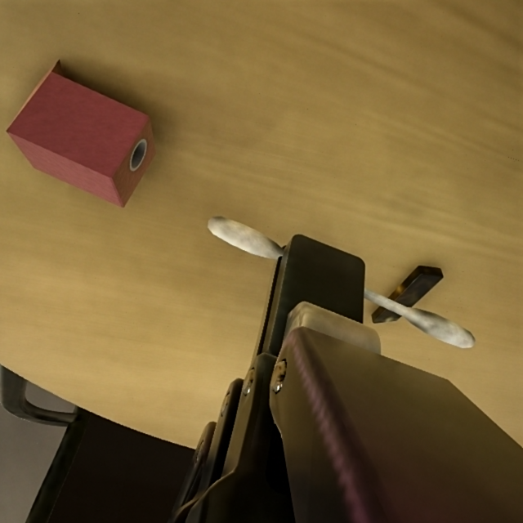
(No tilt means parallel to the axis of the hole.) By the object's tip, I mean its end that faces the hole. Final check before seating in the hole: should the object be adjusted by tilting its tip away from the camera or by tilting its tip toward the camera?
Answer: It should be adjusted by tilting its tip 3.7° away from the camera.

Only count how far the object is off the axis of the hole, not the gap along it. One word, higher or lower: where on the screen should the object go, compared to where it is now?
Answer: higher

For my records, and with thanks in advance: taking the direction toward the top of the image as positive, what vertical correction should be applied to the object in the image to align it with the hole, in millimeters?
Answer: +8.4 mm

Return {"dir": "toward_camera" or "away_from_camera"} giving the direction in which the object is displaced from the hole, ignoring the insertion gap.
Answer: {"dir": "toward_camera"}

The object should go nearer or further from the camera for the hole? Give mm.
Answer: Further, 5.0 mm.

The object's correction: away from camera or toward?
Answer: Away from the camera.
